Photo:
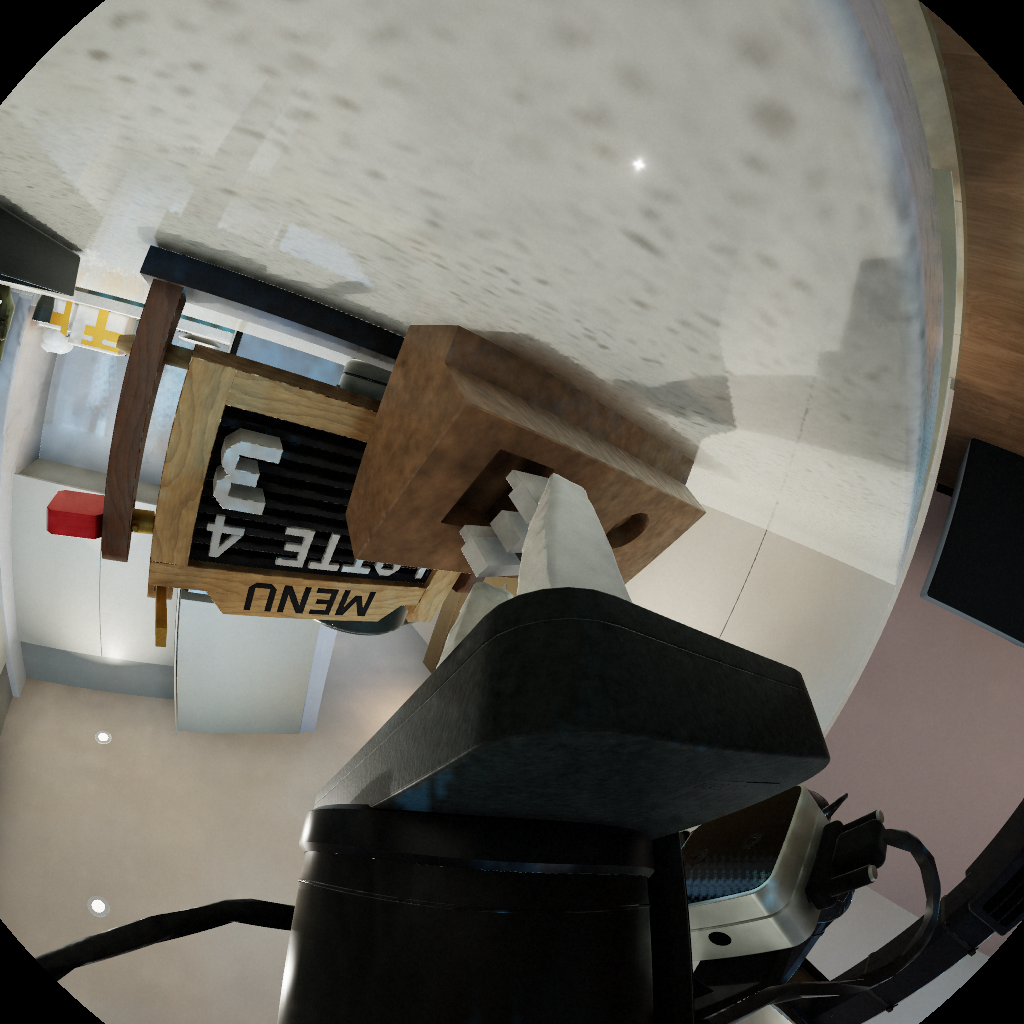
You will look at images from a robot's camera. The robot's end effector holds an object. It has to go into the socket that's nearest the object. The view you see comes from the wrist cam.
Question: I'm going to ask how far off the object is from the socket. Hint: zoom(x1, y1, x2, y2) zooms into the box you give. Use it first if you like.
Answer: zoom(420, 320, 640, 540)
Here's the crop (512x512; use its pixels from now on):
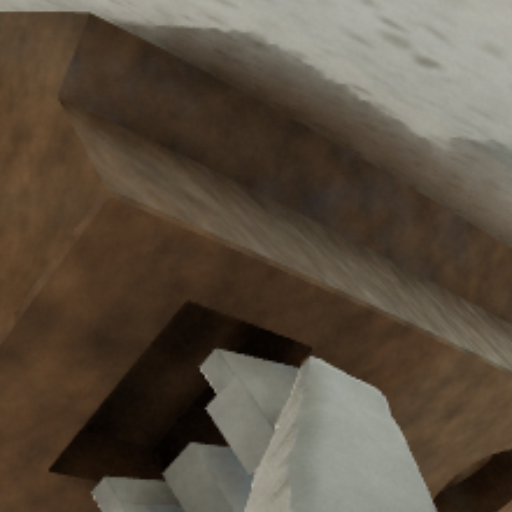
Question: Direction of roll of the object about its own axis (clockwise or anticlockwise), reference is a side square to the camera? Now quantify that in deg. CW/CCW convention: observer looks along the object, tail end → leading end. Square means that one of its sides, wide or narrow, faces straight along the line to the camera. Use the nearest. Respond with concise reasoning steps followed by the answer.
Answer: Across its leading end, its midline runs from (135, 495) to (258, 357)
Square to the camera, that would run from (108, 484) to (280, 373)
So it's rolled about 29° anticlockwise
So: anticlockwise, 29°
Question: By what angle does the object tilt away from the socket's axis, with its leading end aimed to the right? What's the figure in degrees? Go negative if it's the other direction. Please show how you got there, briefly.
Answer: Leading end at (194, 428)
10 mm back along its center line: (230, 485)
If it were straight, that would be at (222, 484)
The difference has a component of 7.4 px to the right
At about 7.72 px/mm, that's 7.4 / 7.72 = 1.0 mm
Its tail end leans asin(1.0 / 10) = 6° that way, so its leading end points to the left
So: -6
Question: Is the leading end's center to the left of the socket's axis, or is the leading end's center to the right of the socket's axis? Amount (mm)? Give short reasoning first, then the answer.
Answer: Leading end at (194, 428), socket at (181, 409)
Gap along the axis ≈ 3.6 mm
Pushed straight in, it lands at (184, 409)
Its miss has a component of 2.9 px to the right
Scale that way ≈ 7.34 px/mm
Offset = 2.9 / 7.34 = 0.4 mm
So: right, 0.4 mm
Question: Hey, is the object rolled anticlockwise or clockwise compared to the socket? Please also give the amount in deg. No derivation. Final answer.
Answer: clockwise, 1°
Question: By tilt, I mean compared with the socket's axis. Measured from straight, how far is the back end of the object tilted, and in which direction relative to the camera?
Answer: 7°, away from the camera
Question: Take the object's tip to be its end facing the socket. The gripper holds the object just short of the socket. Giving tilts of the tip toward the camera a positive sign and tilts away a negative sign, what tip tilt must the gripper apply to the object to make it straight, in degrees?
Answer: -7°
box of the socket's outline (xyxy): [46, 300, 314, 497]
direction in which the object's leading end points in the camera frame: [-0.48, -0.74, 0.46]
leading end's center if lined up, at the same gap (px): (190, 428)
